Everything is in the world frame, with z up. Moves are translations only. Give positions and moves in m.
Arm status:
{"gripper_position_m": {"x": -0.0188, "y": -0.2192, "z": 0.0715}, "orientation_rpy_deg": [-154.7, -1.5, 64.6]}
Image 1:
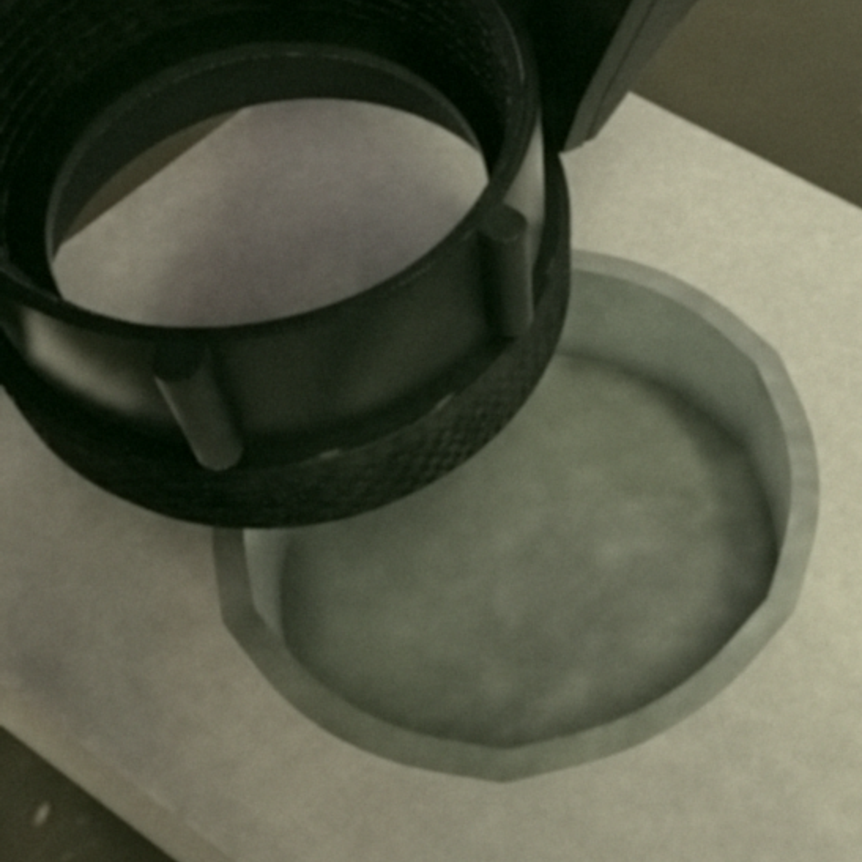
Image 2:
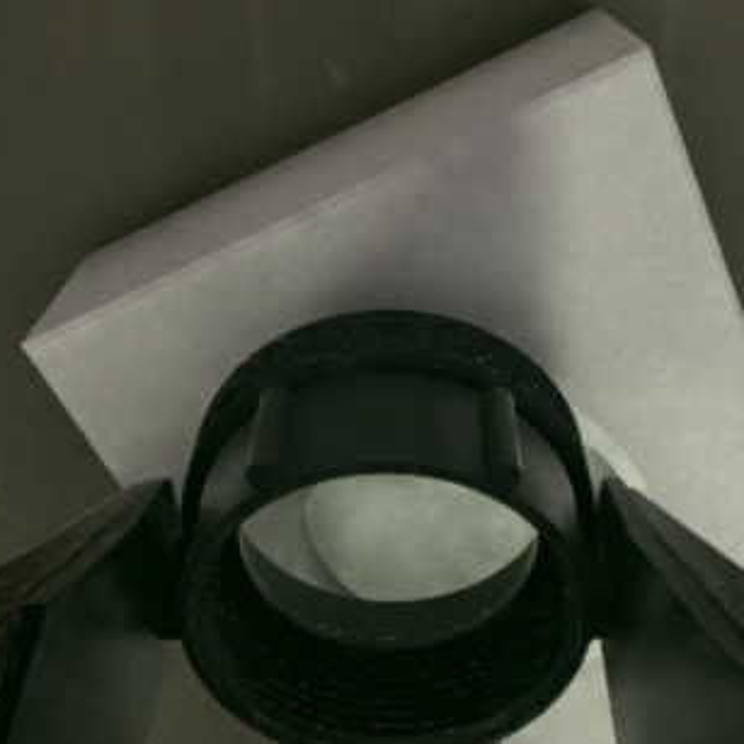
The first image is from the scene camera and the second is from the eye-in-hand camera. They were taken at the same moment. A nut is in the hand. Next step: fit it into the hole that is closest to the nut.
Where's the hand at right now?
{"x": -0.0188, "y": -0.2192, "z": 0.0715}

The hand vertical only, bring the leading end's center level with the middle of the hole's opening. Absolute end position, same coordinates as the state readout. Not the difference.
{"x": -0.0188, "y": -0.2192, "z": 0.0569}

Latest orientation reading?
[-154.7, -1.5, 64.6]

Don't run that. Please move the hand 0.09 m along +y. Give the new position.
{"x": -0.0188, "y": -0.1292, "z": 0.0715}
